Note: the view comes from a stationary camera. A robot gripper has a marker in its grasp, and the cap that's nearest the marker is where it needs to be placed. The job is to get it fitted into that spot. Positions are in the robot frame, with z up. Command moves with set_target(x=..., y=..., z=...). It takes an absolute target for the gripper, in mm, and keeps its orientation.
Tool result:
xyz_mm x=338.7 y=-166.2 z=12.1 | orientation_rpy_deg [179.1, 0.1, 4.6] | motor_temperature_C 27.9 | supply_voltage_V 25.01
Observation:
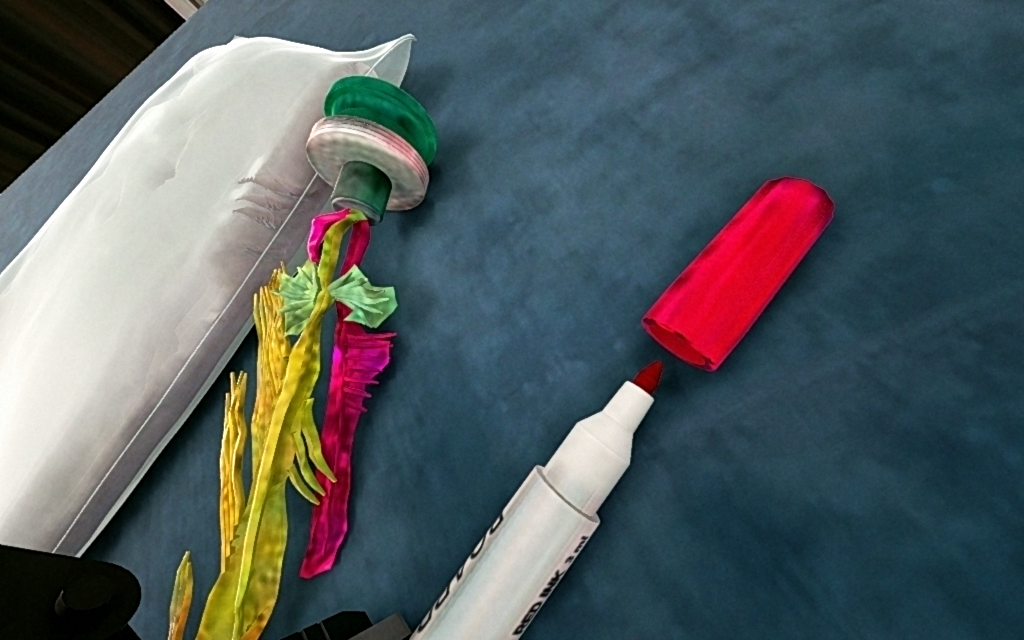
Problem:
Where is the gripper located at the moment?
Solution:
x=338.7 y=-166.2 z=12.1
